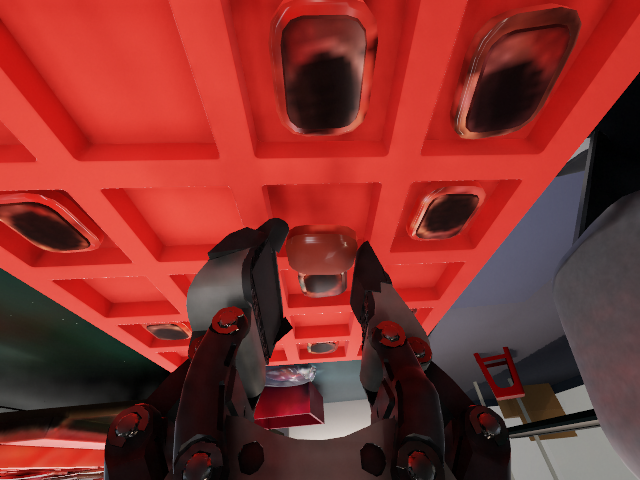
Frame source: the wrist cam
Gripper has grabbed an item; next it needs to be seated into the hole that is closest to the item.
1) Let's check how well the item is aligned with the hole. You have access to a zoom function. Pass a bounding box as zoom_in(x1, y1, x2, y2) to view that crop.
zoom_in(200, 100, 420, 320)
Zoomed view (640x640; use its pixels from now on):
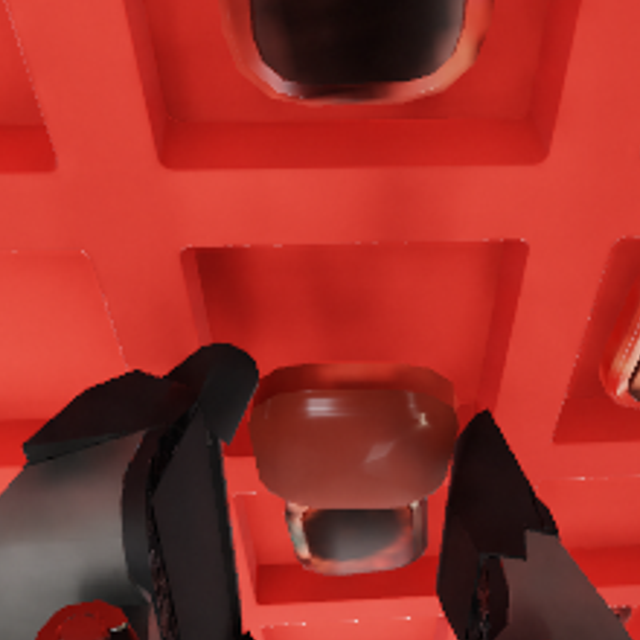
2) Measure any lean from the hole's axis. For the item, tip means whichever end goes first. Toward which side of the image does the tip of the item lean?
Right
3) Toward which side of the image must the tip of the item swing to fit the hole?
Left
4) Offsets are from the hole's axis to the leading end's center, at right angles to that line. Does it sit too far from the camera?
Yes.
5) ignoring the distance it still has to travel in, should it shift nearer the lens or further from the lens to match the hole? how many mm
nearer the lens, 4.8 mm
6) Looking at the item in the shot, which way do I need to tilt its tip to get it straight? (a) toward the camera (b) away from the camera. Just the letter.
b
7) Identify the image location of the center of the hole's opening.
[357, 364]
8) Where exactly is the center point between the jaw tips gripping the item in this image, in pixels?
[351, 450]
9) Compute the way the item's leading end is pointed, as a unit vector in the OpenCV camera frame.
[0.00, -0.86, 0.51]
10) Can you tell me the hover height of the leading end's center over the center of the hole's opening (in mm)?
7.6
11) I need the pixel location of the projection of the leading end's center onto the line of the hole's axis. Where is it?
[361, 398]
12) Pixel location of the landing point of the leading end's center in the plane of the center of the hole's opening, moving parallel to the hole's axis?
[349, 383]
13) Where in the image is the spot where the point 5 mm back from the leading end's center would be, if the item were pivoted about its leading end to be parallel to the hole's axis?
[355, 441]
